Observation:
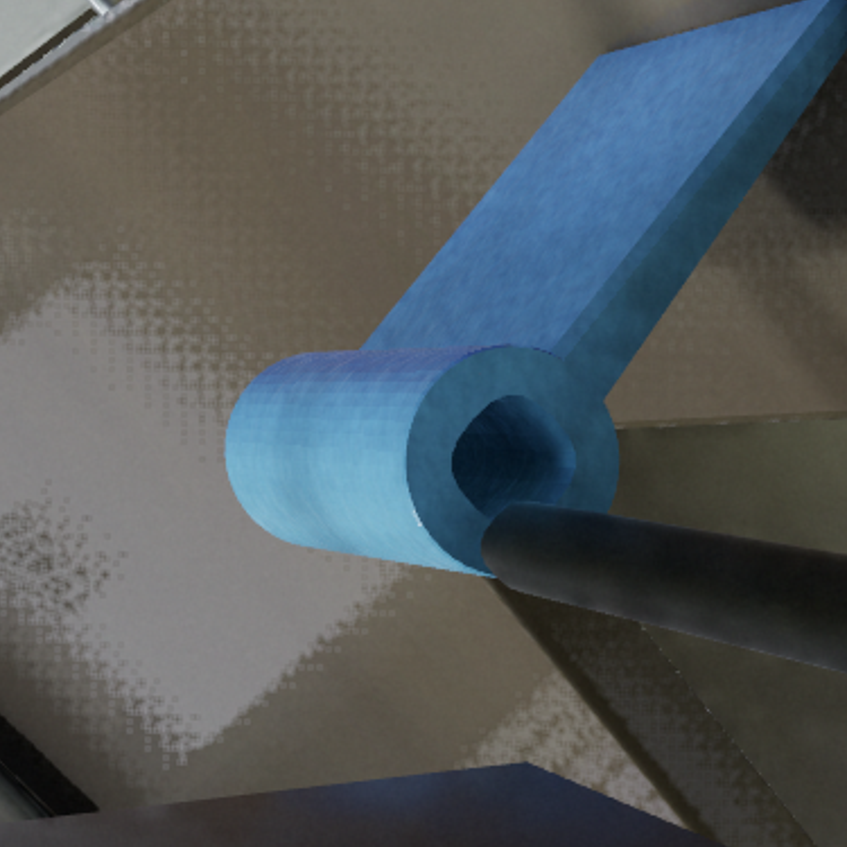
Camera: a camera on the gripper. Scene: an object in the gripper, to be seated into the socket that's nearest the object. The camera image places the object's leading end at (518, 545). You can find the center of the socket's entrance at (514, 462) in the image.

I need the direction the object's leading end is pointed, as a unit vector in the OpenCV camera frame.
[-0.39, -0.09, 0.92]

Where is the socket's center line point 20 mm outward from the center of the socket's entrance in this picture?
(597, 467)

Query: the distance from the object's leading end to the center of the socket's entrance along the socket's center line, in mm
9

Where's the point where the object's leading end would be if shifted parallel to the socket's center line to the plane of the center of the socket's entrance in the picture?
(485, 540)

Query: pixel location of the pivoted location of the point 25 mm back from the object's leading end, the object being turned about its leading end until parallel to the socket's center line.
(628, 559)

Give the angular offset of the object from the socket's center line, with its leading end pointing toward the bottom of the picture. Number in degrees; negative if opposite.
-1

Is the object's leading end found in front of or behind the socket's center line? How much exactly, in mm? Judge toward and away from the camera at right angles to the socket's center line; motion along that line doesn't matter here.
2 mm in front

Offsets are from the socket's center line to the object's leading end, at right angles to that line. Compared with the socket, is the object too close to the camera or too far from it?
Too close

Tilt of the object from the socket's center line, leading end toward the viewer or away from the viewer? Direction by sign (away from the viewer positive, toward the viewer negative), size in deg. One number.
3

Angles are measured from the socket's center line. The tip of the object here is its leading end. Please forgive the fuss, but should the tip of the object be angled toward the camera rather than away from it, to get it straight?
Yes

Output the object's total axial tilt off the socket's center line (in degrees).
4
